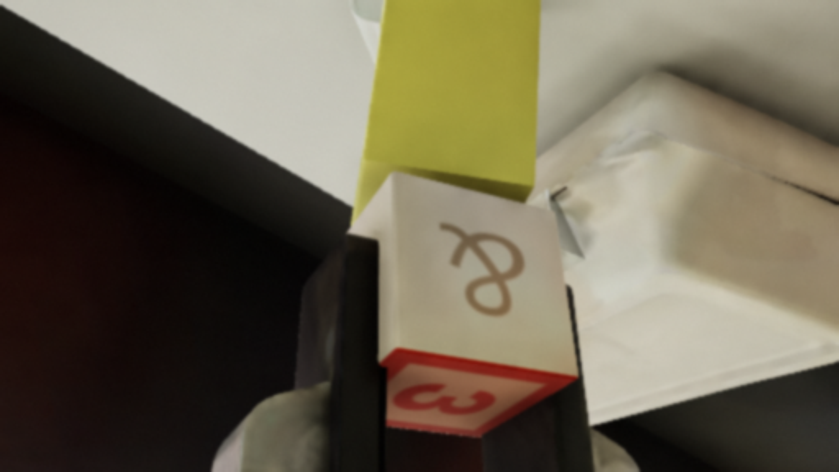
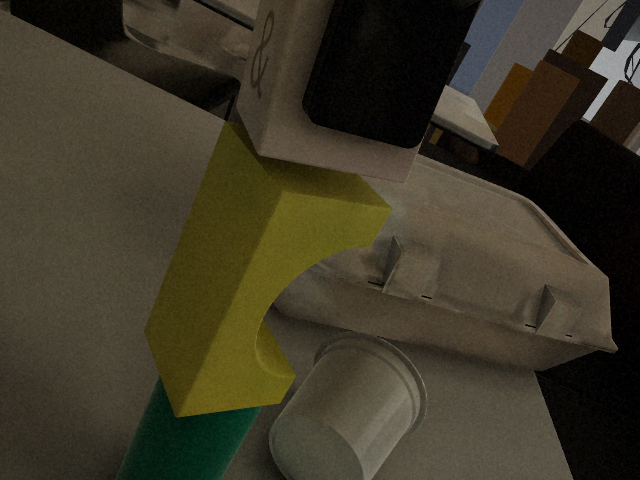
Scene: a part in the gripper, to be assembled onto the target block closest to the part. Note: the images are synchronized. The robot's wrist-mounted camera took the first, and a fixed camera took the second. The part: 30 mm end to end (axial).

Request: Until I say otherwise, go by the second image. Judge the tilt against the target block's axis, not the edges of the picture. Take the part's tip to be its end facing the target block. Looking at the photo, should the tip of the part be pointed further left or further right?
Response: It should be pointed further left.
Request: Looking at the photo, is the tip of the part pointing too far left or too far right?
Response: It's pointing too far right.
